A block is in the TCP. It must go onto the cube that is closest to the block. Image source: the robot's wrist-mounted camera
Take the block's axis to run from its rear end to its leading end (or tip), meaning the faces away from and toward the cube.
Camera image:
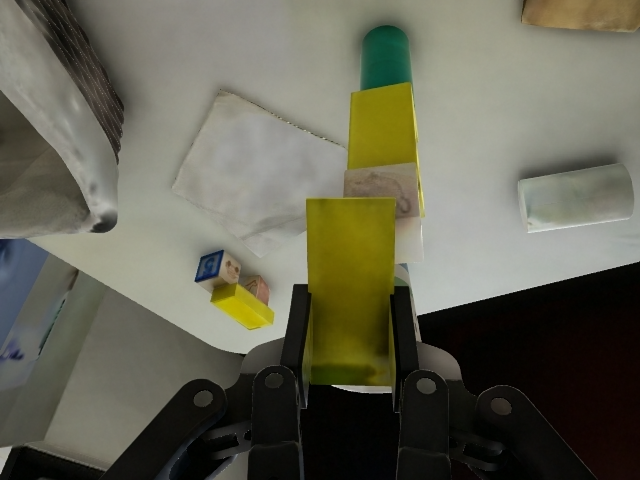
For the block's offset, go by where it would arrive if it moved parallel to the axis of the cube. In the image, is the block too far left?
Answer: Yes
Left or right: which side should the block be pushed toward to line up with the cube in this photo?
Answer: right
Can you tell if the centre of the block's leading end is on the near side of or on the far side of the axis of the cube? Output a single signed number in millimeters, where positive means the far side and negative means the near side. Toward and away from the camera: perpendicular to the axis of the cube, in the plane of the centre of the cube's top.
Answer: -2
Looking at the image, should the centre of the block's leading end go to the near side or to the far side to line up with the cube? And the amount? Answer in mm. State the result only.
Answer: 2 mm to the far side
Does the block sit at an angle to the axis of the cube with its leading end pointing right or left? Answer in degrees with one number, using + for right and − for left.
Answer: -1.0
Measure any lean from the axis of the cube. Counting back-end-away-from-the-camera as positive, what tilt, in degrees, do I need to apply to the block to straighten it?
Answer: 14.2 degrees
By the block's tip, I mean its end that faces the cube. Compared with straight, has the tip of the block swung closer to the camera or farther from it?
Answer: farther
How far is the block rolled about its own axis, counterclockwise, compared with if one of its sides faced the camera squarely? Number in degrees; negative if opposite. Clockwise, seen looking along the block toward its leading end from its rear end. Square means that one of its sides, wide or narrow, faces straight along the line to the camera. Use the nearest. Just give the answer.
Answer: 1.7
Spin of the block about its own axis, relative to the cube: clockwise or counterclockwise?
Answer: clockwise
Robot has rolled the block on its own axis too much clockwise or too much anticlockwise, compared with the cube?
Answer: clockwise
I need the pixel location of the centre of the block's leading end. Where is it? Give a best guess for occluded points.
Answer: (351, 267)
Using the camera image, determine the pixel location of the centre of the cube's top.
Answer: (384, 243)
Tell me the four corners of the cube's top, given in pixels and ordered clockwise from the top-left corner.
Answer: (339, 223), (420, 215), (425, 262), (353, 268)
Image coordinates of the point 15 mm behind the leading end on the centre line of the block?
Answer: (350, 296)
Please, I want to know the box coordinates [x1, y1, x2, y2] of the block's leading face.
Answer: [305, 197, 395, 324]
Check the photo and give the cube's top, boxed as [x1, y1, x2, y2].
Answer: [339, 215, 425, 268]
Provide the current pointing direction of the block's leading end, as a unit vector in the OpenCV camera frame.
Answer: [0.07, -0.61, 0.79]
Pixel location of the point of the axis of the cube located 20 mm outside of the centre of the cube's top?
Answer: (385, 288)
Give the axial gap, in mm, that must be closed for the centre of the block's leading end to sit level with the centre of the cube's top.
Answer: 13 mm
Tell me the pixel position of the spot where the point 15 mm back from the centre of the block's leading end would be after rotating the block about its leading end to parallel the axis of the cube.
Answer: (350, 302)
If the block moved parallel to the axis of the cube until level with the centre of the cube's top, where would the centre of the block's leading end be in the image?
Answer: (352, 239)
